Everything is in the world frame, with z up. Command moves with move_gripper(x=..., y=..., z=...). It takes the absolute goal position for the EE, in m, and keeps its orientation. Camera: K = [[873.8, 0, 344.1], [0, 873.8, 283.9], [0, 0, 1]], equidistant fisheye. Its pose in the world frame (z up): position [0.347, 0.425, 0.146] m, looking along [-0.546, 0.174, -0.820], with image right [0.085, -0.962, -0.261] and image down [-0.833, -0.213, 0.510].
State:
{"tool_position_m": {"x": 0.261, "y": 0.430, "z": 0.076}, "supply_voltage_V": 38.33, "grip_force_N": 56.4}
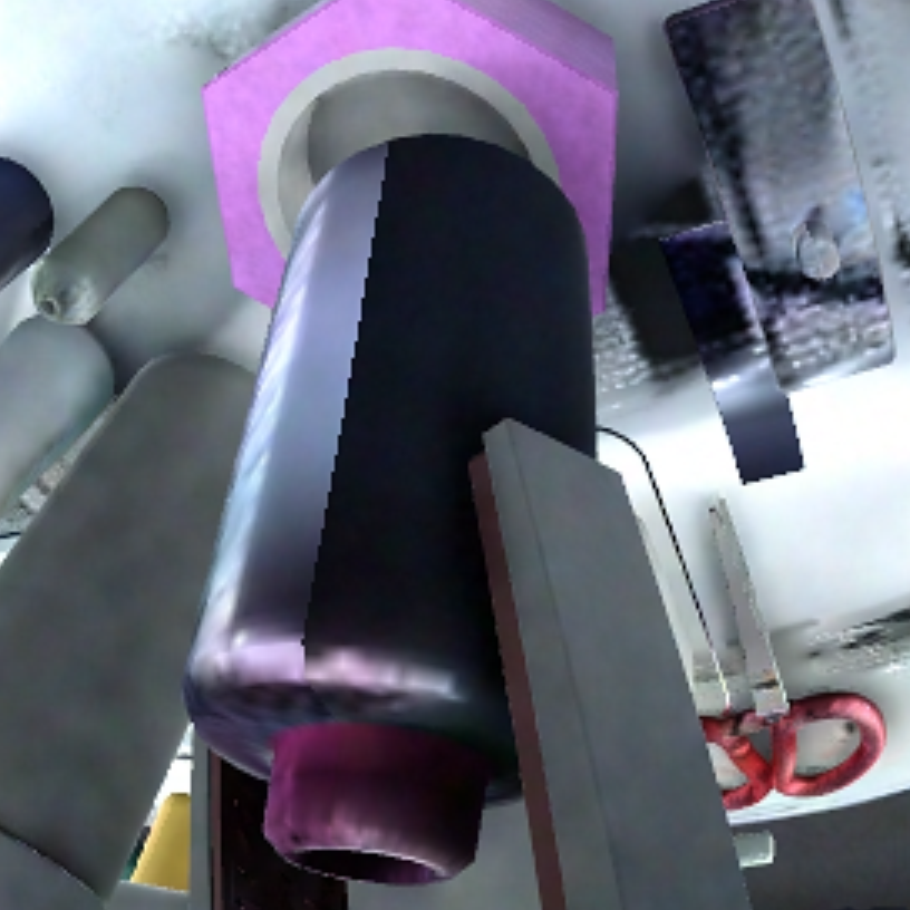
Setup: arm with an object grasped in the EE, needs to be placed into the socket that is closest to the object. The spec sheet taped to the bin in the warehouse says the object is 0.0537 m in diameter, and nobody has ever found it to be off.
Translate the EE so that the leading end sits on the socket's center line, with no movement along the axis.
move_gripper(x=0.262, y=0.440, z=0.076)
